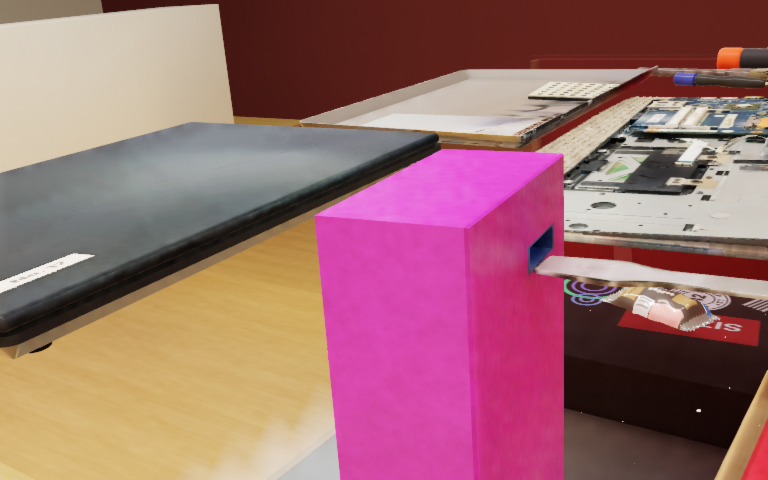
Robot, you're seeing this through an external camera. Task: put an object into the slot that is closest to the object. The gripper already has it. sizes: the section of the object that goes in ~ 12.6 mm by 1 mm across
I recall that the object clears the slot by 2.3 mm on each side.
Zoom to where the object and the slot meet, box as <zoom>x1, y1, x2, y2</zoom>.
<zoom>350, 50, 740, 440</zoom>
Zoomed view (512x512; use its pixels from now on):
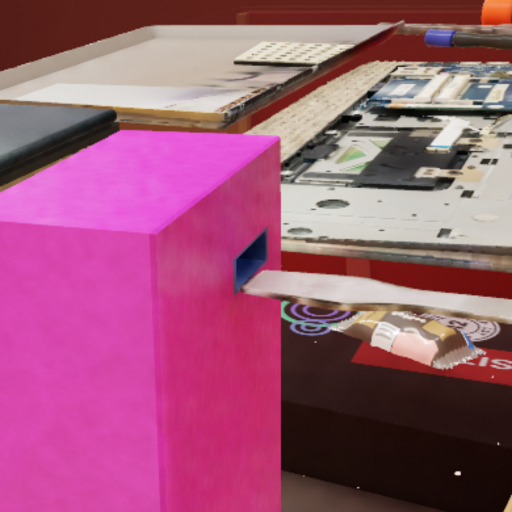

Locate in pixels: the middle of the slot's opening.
[251, 259]

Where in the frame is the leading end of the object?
[247, 280]

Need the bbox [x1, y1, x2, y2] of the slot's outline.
[236, 230, 266, 291]

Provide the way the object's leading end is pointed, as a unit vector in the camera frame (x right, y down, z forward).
[-0.89, -0.10, 0.45]

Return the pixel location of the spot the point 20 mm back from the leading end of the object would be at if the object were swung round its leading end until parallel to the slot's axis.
[371, 293]

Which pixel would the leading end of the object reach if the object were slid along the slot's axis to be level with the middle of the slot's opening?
[232, 279]

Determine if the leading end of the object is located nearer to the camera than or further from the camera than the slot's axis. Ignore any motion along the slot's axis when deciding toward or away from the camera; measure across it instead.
Nearer

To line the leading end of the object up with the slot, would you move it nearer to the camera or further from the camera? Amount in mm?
Further, 10.1 mm

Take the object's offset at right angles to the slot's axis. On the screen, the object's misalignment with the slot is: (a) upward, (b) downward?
(b) downward

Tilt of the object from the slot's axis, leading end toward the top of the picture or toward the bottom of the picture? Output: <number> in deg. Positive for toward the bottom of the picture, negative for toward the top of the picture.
-1

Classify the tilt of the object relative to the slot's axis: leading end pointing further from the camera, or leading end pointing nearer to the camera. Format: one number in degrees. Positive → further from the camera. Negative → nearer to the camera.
0
